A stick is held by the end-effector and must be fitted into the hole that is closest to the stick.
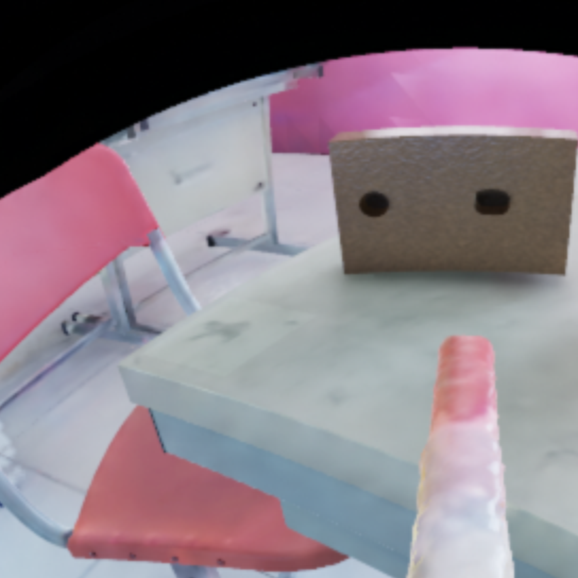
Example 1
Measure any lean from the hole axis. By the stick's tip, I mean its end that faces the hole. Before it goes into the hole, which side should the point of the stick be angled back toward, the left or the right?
It should be angled back toward the right.
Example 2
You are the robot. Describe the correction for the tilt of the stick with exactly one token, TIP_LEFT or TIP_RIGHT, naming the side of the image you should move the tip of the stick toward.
TIP_RIGHT
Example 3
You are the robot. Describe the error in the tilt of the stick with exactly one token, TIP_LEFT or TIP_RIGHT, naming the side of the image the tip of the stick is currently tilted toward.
TIP_LEFT
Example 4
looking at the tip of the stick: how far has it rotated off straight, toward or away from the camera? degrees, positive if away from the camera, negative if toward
+7°
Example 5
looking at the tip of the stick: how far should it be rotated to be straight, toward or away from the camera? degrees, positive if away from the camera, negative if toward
-7°
